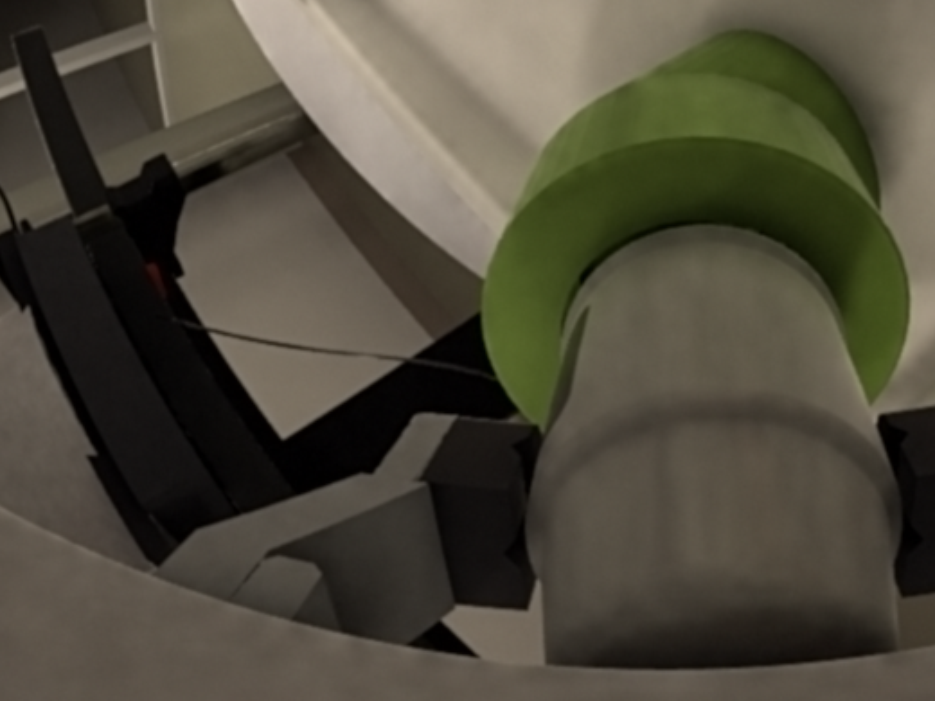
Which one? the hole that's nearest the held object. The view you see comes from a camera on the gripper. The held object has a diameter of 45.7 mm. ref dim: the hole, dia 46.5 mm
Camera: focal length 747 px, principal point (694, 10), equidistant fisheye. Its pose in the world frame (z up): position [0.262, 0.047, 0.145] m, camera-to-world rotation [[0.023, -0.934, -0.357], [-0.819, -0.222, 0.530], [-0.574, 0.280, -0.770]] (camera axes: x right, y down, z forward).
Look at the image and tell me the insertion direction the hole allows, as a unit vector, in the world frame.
[-0.18, 0.58, -0.79]
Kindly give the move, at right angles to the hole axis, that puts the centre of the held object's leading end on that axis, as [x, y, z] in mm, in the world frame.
[-1.3, 0.5, 0.7]
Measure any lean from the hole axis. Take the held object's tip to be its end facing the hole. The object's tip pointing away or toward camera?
away
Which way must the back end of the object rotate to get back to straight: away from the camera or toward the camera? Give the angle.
Away from the camera, 12°
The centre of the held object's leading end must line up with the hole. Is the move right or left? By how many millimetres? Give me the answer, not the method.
1 mm left
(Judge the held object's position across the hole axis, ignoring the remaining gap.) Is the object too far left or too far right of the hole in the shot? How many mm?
Right, 1 mm
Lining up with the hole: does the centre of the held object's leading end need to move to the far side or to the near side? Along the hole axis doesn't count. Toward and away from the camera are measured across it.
Far side
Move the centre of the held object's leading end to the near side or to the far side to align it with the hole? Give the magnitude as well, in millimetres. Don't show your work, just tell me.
1 mm to the far side
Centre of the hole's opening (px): (697, 339)
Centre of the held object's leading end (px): (703, 356)
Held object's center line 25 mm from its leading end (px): (708, 432)
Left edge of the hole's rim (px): (562, 342)
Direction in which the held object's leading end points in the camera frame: [-0.01, 0.03, 1.00]
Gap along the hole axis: 7 mm
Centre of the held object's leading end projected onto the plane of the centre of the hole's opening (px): (702, 332)
